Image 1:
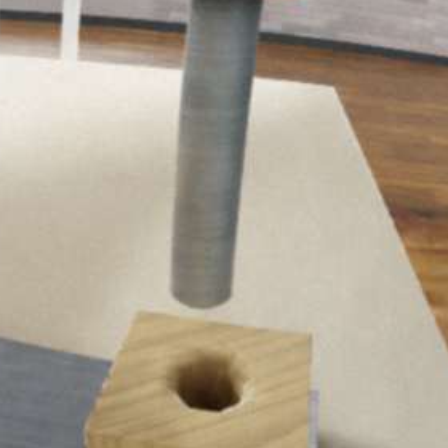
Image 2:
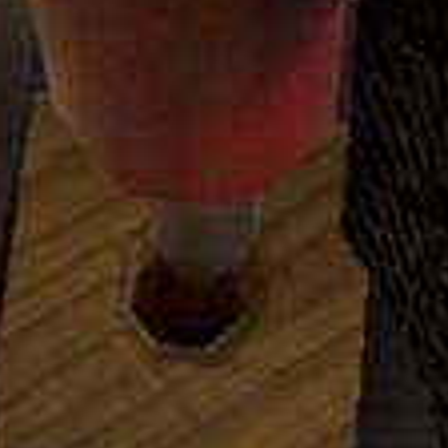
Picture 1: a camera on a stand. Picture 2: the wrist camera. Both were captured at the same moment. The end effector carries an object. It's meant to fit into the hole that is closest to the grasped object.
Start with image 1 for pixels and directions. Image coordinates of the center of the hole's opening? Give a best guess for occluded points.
[210, 378]
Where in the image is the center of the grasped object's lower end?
[200, 294]
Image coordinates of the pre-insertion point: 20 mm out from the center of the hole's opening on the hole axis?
[215, 262]
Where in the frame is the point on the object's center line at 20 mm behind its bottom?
[210, 152]
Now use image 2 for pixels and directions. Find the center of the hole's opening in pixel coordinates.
[186, 279]
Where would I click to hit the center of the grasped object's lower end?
[206, 224]
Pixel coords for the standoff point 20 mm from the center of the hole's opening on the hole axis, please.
[182, 205]
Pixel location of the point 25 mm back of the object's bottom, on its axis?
[201, 134]
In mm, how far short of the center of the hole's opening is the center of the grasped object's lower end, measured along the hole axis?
15 mm
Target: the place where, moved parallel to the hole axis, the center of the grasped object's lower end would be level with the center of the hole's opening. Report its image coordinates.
[207, 278]
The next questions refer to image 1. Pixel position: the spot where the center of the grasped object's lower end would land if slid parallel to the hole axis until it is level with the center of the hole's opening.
[198, 378]
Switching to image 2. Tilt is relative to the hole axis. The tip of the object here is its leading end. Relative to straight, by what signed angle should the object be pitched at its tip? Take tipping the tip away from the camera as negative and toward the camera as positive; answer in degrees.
+3°
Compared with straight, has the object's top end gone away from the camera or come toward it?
Toward
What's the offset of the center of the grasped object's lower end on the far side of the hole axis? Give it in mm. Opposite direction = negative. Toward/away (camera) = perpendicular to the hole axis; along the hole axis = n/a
0
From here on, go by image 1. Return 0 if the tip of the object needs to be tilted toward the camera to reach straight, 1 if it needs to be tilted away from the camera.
1
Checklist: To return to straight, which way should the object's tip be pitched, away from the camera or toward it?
The tip should be pitched 3° away from the camera.
